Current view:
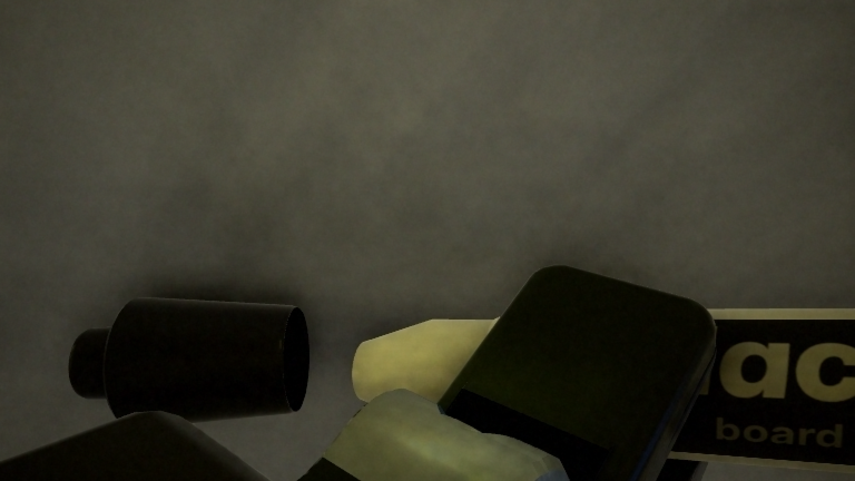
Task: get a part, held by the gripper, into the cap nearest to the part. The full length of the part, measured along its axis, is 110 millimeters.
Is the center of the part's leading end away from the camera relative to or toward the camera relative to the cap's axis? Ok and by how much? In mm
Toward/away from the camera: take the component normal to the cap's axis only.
toward, 0.1 mm

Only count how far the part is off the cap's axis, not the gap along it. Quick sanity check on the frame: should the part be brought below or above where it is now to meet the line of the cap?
Above

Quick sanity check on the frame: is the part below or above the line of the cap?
Below

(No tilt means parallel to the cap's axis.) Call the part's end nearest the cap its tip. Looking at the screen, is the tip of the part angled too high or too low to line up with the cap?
Too high

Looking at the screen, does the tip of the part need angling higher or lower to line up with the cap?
Lower

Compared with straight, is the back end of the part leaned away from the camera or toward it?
Toward the camera

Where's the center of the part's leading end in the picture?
(364, 370)

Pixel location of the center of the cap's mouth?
(294, 358)

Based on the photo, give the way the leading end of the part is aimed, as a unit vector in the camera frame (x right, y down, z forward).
[-0.94, 0.03, 0.33]

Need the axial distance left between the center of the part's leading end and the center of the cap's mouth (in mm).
9.9 mm

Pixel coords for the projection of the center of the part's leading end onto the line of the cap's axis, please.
(364, 357)
